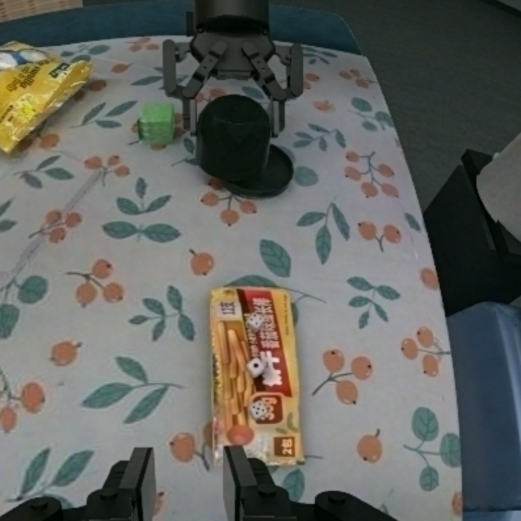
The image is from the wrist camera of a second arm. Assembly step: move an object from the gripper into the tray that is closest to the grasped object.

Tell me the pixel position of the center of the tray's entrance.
(255, 164)

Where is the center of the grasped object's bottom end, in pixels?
(231, 155)

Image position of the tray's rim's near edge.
(252, 190)

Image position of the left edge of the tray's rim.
(218, 159)

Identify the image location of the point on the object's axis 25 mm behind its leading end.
(233, 138)

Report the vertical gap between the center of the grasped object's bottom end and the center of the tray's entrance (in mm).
9

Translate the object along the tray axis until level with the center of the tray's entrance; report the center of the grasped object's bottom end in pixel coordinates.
(230, 160)
